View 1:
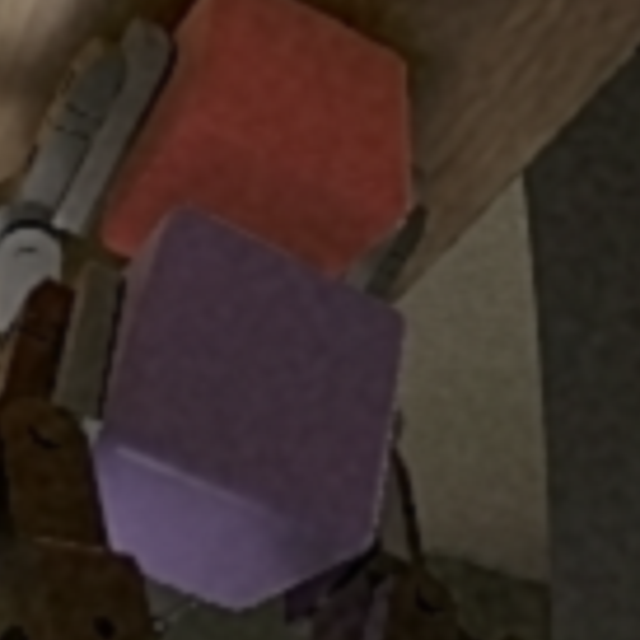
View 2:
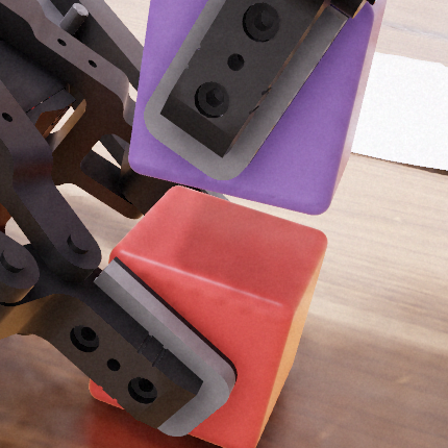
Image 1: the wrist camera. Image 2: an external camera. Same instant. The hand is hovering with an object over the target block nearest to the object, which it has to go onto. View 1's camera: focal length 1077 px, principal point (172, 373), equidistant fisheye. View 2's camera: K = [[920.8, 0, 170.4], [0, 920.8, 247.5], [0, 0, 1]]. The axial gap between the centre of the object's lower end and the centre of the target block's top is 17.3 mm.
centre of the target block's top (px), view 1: (248, 233)
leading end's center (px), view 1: (240, 312)
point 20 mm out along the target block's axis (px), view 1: (238, 326)
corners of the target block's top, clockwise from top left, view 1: (202, 115), (411, 217), (284, 327), (96, 248)
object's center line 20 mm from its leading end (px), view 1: (214, 415)
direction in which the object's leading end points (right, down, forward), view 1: [0.24, -0.82, 0.51]
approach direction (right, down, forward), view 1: [0.12, -0.84, 0.53]
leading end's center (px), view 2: (243, 170)
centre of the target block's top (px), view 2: (226, 238)
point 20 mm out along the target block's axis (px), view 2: (245, 158)
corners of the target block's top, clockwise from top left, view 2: (174, 180), (330, 229), (291, 308), (110, 247)
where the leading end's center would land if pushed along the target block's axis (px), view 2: (227, 238)
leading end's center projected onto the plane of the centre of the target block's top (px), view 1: (249, 232)

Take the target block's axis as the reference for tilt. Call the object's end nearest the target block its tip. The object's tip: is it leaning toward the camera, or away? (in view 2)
toward

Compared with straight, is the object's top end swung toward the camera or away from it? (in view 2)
The top end is swung away from the camera.

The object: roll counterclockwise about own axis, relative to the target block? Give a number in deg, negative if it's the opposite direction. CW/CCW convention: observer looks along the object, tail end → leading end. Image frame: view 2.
3.0

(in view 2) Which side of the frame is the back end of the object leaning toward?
Left
